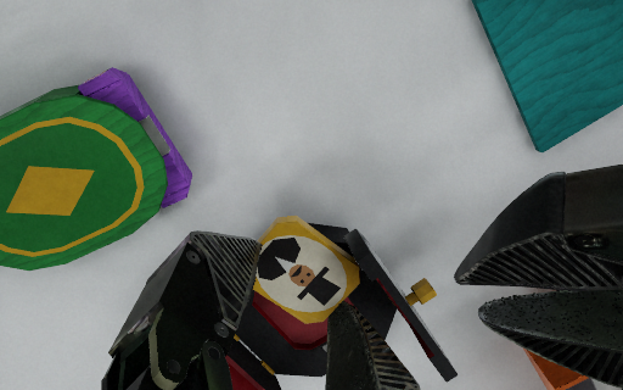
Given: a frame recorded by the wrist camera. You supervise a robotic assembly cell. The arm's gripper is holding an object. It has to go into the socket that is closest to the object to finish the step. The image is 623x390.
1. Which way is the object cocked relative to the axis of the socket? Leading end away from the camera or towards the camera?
Away

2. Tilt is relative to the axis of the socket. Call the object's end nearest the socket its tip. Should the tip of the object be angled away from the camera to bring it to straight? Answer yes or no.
no

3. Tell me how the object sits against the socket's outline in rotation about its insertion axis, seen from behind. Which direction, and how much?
Counterclockwise, 17 degrees

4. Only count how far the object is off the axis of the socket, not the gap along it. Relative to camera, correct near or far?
Far

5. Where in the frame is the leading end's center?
(300, 267)

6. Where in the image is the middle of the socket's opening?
(307, 309)

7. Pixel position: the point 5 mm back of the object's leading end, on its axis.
(301, 272)

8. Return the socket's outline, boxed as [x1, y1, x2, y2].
[252, 264, 358, 350]

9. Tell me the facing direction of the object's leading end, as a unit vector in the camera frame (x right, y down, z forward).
[-0.07, -0.34, 0.94]

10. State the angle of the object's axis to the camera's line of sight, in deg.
29

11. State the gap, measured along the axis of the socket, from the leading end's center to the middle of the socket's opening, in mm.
4.3

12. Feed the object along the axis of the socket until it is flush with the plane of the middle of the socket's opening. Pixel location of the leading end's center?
(299, 261)
